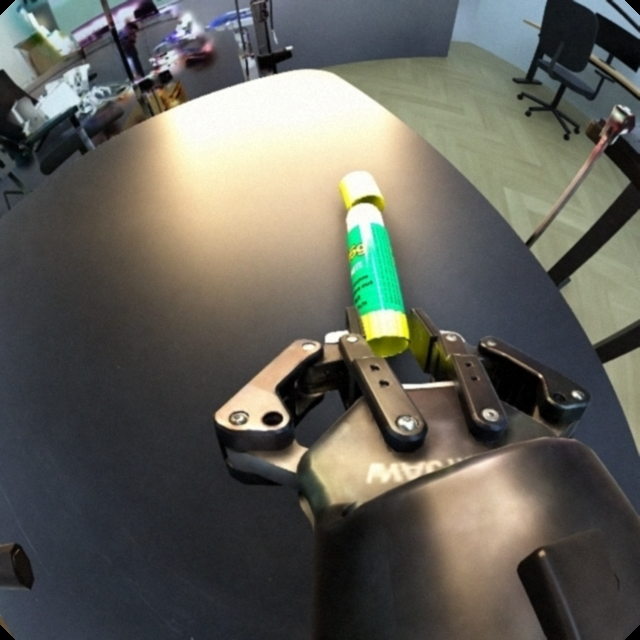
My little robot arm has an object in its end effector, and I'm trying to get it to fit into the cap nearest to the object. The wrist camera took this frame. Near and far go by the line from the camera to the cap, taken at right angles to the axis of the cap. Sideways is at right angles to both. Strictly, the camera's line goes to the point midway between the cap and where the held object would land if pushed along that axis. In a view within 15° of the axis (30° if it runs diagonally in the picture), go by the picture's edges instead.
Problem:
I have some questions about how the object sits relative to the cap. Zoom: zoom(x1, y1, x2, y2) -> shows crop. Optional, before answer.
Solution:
zoom(290, 170, 440, 320)
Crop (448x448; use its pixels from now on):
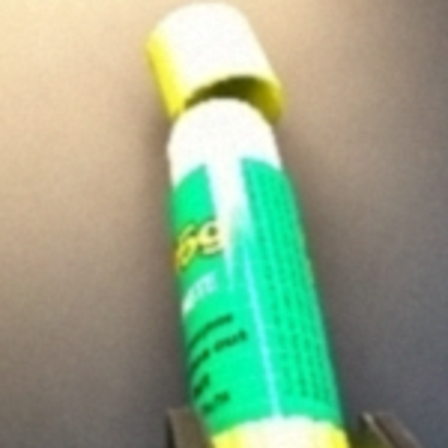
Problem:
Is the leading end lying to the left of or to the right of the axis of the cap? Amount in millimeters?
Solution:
4.4 mm left
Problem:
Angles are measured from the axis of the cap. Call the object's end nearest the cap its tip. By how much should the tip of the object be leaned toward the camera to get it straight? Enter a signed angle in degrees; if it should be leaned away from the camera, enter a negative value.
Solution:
9.5°
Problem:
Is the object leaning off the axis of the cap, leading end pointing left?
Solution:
No
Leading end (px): (218, 134)
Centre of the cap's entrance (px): (229, 114)
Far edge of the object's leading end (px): (231, 166)
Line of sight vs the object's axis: 42.0°
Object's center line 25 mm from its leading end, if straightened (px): (247, 209)
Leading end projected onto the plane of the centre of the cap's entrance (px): (212, 119)
